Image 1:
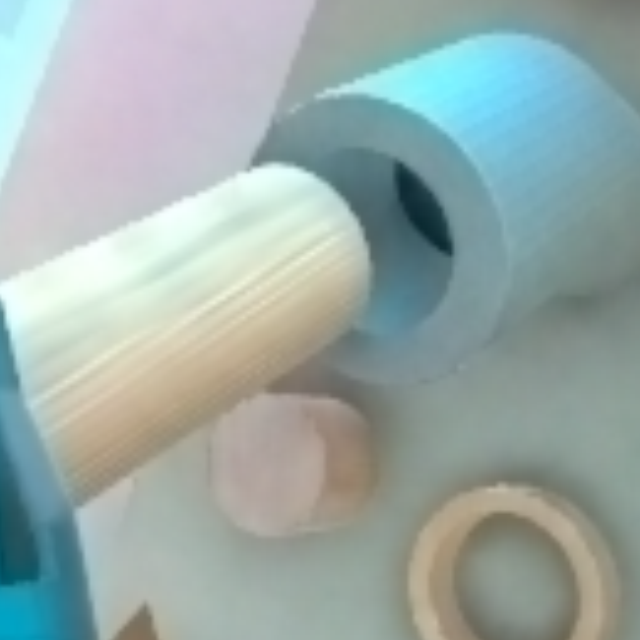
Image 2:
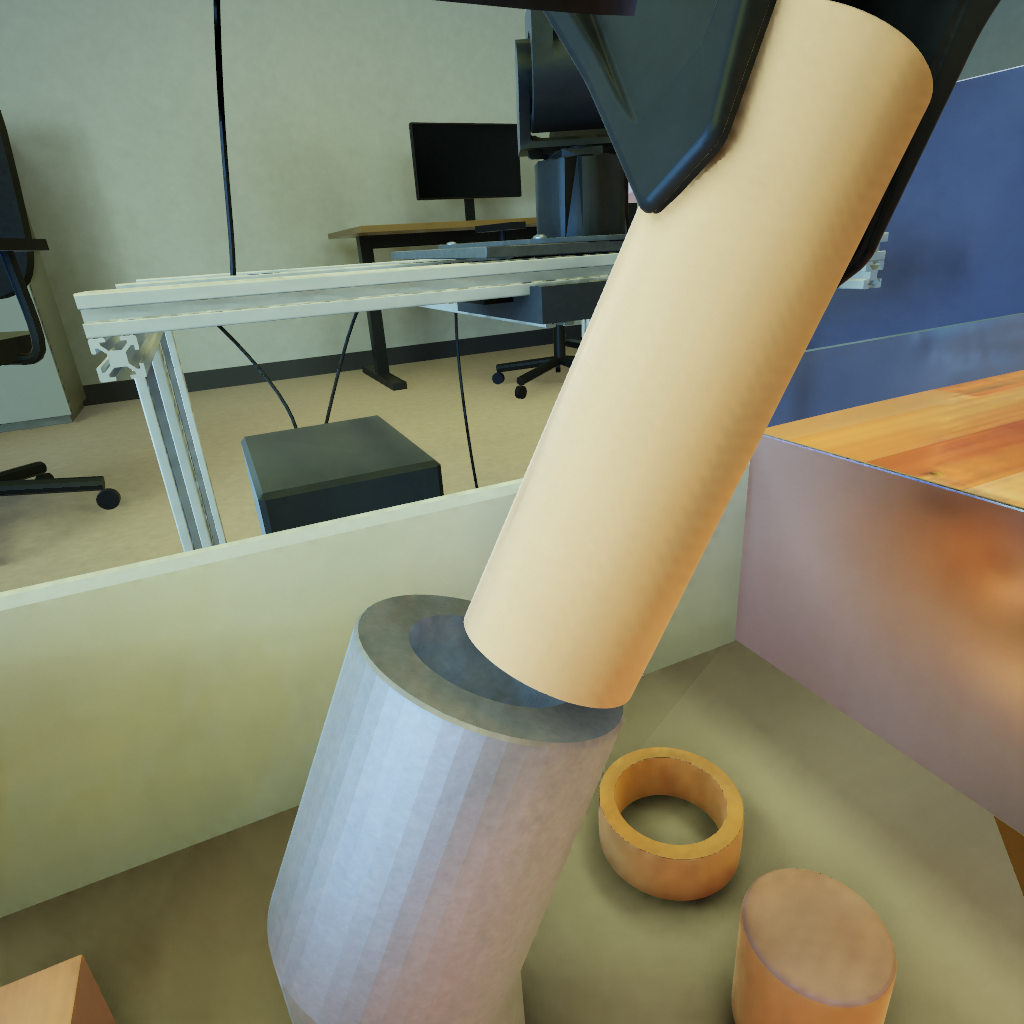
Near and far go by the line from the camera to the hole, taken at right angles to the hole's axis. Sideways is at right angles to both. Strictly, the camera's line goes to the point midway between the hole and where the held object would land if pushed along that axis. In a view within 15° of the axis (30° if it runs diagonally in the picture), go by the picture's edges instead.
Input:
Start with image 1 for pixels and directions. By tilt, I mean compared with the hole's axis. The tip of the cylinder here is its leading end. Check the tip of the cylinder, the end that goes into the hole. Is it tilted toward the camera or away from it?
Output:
Toward the camera
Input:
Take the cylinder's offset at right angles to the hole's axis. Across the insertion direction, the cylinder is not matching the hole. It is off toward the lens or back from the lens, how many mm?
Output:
Back from the lens, 9.1 mm.
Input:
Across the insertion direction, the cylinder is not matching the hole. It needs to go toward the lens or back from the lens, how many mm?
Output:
Toward the lens, 9.1 mm.
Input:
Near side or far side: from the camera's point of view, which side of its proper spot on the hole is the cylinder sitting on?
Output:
Far side
